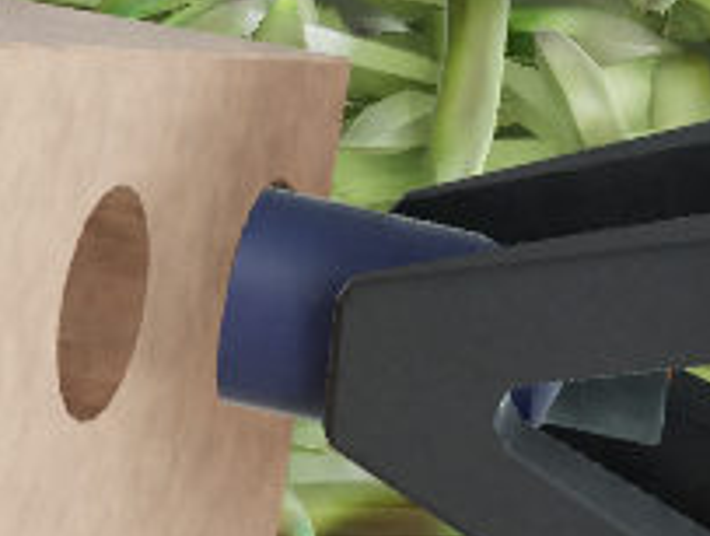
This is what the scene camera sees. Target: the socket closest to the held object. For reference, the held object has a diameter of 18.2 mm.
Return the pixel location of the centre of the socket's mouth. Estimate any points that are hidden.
(103, 303)
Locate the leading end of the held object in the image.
(246, 294)
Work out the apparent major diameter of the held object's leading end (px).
220
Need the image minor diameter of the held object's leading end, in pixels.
38
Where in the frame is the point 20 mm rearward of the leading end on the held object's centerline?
(480, 344)
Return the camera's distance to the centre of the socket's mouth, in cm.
44.7 cm
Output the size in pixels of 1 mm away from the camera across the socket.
4.1
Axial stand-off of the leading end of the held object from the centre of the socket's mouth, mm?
12 mm
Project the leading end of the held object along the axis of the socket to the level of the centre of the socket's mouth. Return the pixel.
(115, 270)
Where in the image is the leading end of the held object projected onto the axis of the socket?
(234, 328)
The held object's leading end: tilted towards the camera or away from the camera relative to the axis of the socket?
towards
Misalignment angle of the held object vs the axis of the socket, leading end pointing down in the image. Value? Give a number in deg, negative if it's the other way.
-1
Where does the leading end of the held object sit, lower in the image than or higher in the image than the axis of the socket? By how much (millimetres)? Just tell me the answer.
3 mm higher
